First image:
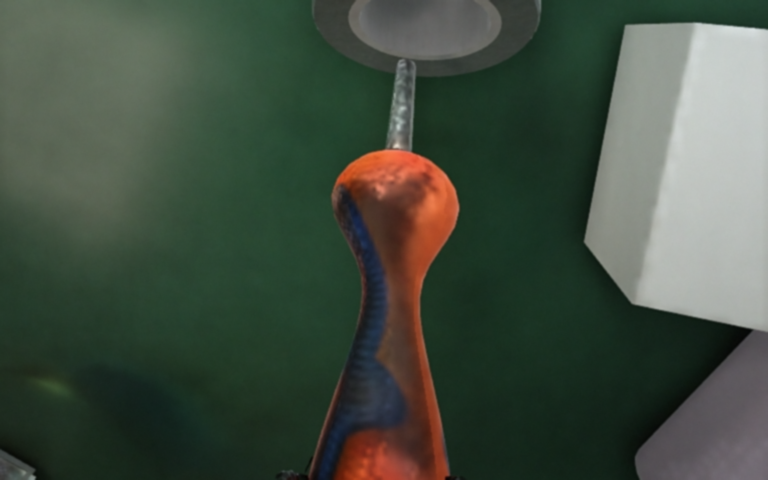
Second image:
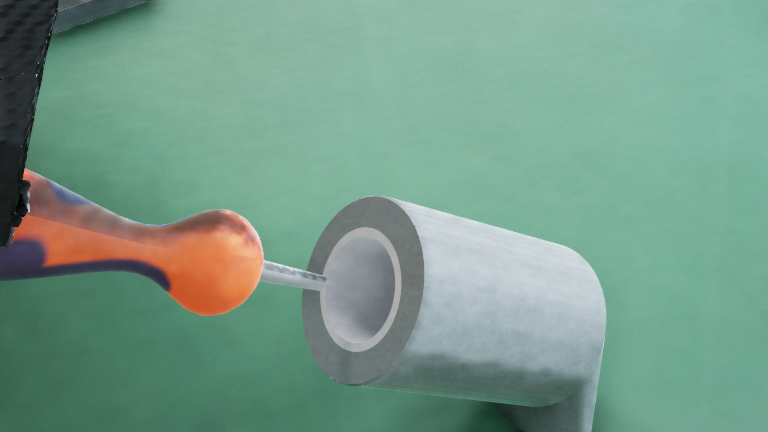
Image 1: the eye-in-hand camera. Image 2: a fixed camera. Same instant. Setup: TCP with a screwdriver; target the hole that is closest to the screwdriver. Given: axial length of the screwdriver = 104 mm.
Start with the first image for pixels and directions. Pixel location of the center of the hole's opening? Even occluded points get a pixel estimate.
[424, 24]
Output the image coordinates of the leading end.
[406, 62]
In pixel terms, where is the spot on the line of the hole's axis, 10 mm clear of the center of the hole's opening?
[421, 79]
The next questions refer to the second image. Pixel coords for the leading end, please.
[324, 283]
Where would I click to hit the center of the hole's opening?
[358, 288]
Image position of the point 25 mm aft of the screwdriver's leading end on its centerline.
[212, 263]
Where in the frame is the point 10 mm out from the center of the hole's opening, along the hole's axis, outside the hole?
[318, 280]
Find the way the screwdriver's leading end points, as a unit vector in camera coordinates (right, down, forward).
[0.76, 0.19, 0.63]
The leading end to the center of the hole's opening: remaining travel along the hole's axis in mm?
6.1 mm
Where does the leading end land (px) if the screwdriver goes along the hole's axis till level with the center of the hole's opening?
[348, 288]
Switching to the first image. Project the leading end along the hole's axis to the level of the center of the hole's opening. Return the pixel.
[408, 29]
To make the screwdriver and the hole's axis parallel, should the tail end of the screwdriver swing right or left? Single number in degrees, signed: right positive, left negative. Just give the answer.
0
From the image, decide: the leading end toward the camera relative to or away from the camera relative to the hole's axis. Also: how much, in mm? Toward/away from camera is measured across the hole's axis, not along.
1.6 mm away
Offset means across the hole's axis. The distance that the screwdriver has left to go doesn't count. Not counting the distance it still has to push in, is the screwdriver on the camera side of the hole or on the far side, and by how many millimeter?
On the far side, 1.6 mm.
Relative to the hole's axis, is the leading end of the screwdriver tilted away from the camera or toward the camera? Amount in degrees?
1 deg toward
